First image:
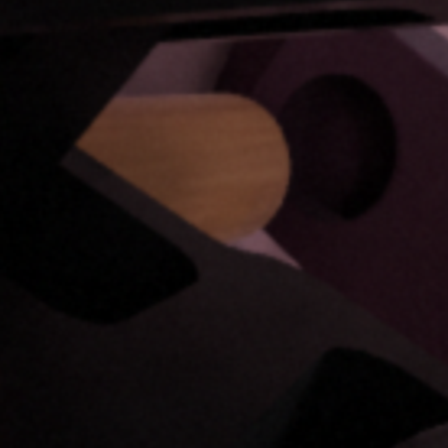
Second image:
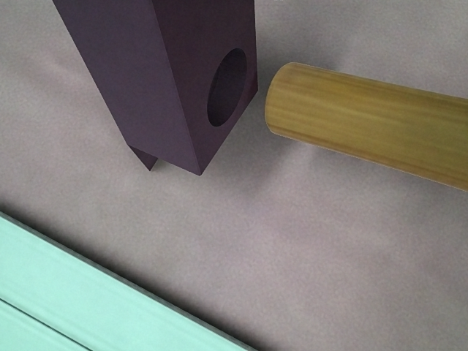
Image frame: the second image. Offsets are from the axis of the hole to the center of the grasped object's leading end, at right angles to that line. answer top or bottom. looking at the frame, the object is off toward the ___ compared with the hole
top
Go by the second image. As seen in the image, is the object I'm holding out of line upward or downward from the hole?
upward
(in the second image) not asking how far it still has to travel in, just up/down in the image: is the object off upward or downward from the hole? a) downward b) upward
b
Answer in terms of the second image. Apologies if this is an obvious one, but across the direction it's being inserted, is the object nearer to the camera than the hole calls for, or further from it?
further
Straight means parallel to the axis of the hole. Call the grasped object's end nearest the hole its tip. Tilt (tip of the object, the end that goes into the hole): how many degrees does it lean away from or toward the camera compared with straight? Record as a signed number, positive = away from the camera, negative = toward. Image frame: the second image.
12°
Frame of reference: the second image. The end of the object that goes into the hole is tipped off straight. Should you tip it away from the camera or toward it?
toward
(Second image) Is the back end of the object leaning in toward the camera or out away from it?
toward
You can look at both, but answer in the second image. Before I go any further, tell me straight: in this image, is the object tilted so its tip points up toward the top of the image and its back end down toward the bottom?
No
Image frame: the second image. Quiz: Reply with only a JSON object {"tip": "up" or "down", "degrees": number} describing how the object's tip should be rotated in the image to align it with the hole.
{"tip": "up", "degrees": 4}
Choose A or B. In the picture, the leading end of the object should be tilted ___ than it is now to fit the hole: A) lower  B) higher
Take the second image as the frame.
B
